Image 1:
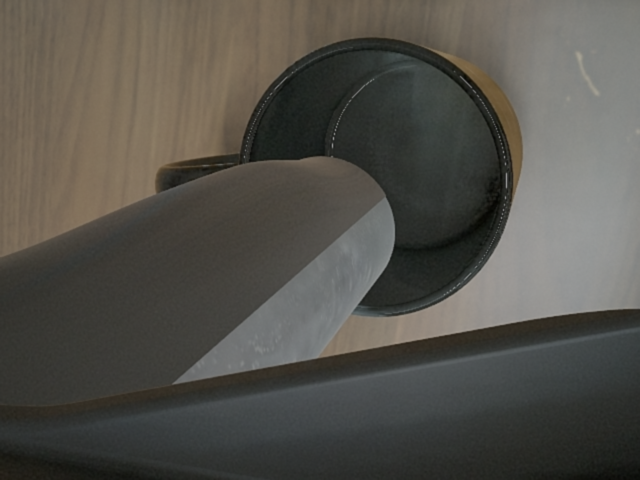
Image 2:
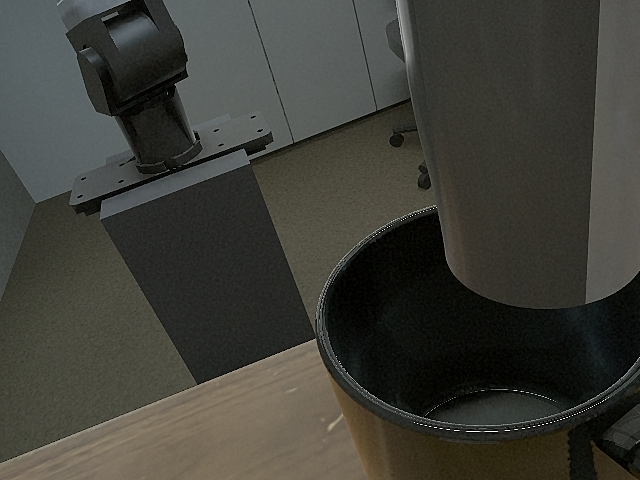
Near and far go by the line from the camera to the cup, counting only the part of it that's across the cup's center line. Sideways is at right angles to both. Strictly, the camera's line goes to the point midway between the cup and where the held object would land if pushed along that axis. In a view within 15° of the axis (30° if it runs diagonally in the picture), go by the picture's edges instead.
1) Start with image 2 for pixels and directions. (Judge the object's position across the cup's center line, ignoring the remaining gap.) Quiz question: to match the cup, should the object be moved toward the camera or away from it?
Away from it
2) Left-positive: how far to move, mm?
16.6 mm
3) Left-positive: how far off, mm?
-16.6 mm
